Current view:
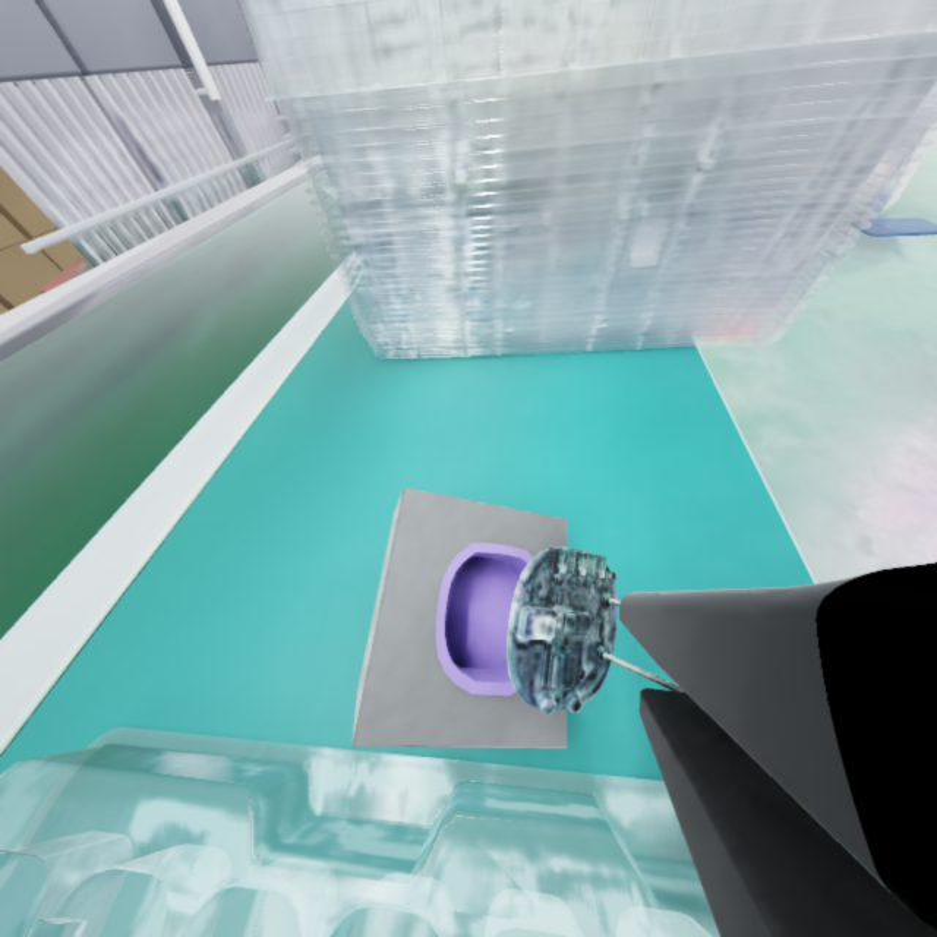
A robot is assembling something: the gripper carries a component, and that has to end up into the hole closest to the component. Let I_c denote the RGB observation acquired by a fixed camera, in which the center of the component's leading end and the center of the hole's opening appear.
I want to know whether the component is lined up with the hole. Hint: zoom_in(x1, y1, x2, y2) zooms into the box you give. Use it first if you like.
zoom_in(370, 440, 700, 770)
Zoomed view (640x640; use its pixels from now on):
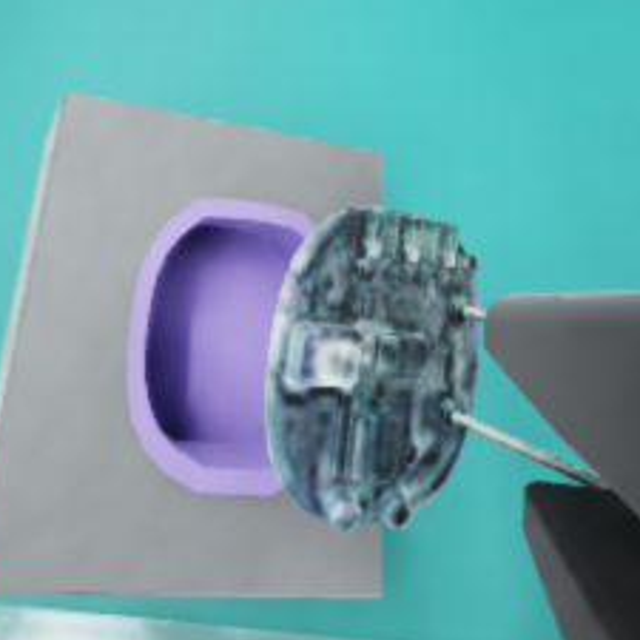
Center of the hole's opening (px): (244, 334)
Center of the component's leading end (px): (376, 354)
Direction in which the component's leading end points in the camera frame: [-0.40, 0.09, 0.91]
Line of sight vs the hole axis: 22°
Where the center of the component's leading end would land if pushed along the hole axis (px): (246, 326)
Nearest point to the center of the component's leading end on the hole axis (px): (375, 365)
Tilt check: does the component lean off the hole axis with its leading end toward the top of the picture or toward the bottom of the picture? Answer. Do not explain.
Up
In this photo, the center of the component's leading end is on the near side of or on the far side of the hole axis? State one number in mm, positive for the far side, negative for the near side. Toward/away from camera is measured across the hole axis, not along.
0
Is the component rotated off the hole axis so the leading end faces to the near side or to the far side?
Near side
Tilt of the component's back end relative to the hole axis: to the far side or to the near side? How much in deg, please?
10° to the far side
